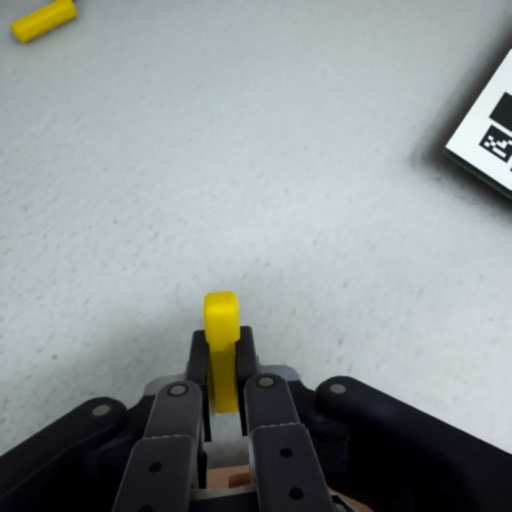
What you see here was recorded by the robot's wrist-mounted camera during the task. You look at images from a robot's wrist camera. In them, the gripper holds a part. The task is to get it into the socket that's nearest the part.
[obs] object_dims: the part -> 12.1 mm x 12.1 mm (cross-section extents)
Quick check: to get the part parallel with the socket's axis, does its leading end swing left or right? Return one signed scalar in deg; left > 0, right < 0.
-0.1
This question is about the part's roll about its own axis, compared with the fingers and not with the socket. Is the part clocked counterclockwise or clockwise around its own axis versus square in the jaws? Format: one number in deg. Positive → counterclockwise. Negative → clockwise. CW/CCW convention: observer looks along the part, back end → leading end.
0.2
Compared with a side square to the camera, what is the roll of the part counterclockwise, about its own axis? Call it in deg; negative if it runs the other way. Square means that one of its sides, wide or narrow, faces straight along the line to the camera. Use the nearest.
-1.7
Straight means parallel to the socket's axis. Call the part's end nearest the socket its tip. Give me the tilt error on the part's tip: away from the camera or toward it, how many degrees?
Away from the camera, 36.2°
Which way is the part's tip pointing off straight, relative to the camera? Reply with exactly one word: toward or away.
away
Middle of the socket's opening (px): [246, 481]
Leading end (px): [228, 403]
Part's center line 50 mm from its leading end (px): [220, 304]
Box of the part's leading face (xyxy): [214, 391, 242, 416]
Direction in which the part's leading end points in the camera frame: [0.02, 0.88, 0.48]
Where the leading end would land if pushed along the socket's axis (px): [233, 482]
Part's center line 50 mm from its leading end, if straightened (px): [220, 282]
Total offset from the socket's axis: 5 mm
